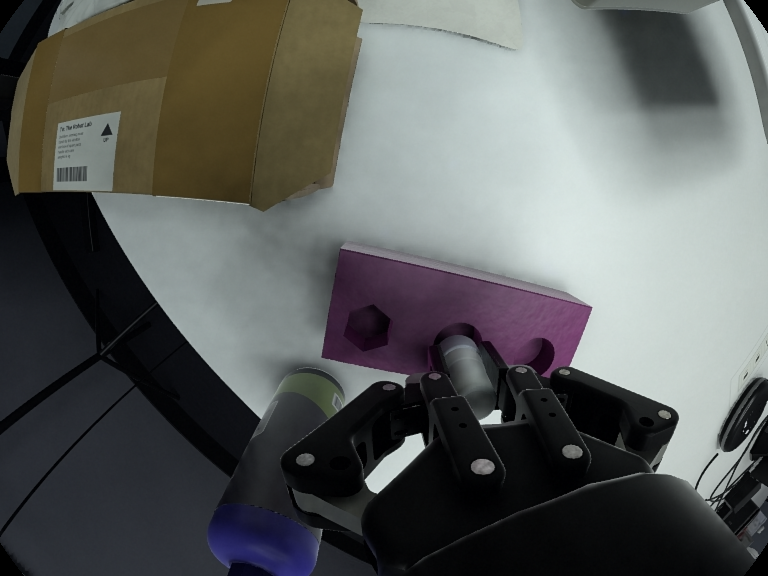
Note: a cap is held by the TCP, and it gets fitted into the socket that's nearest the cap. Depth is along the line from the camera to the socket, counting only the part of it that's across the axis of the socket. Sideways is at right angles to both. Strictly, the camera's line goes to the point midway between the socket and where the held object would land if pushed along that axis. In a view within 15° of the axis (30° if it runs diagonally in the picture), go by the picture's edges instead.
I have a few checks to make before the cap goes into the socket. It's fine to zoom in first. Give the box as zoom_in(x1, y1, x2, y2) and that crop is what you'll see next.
zoom_in(380, 290, 540, 450)
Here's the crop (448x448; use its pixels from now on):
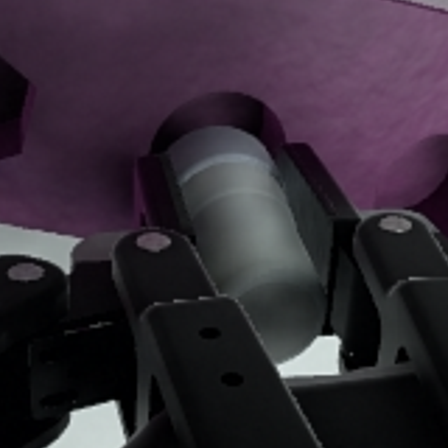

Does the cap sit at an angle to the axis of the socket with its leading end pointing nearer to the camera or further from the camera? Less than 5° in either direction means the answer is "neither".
neither

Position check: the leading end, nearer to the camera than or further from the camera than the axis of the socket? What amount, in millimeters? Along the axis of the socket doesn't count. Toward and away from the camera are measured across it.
further, 4.2 mm

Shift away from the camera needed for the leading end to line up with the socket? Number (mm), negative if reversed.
-4.2
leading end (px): (213, 182)
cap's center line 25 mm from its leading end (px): (237, 241)
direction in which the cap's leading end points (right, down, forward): [0.03, -0.22, 0.97]
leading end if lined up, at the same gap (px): (219, 159)
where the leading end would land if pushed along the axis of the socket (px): (212, 180)
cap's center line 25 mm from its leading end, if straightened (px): (240, 246)
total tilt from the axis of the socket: 2.9°
